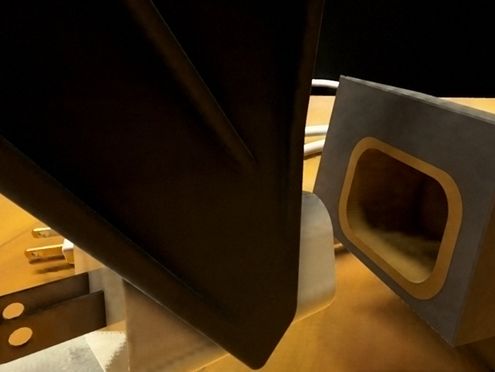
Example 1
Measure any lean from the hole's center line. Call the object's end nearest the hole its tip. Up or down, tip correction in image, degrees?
Down 13°
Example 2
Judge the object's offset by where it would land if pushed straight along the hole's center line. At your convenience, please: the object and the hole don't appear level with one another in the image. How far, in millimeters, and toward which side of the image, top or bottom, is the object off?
Toward the bottom, 7.4 mm
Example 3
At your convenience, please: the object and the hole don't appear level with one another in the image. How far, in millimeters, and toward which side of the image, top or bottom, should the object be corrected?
Toward the top, 7.4 mm
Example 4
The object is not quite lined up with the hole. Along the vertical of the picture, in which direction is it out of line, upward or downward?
Downward
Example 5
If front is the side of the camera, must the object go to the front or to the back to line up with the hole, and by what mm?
To the back, 3.3 mm.
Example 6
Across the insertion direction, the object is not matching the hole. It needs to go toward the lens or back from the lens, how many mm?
Back from the lens, 3.3 mm.
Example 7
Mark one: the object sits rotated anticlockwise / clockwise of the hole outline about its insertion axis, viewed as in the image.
anticlockwise
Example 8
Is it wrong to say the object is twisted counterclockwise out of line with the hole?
No
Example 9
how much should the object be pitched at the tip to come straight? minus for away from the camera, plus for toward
+5°
